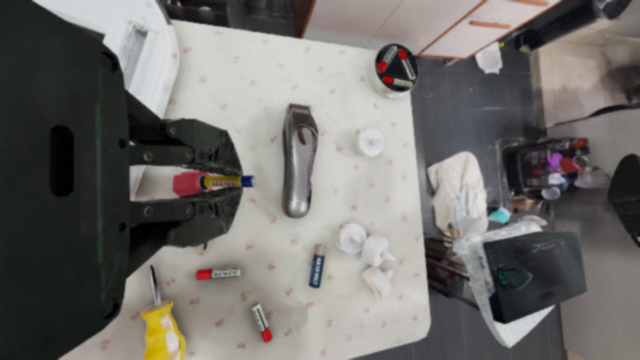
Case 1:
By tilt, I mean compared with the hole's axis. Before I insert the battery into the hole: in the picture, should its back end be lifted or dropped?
Lifted
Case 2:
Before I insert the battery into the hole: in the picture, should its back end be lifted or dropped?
Lifted
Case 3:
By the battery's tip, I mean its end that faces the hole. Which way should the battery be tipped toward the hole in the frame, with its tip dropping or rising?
dropping
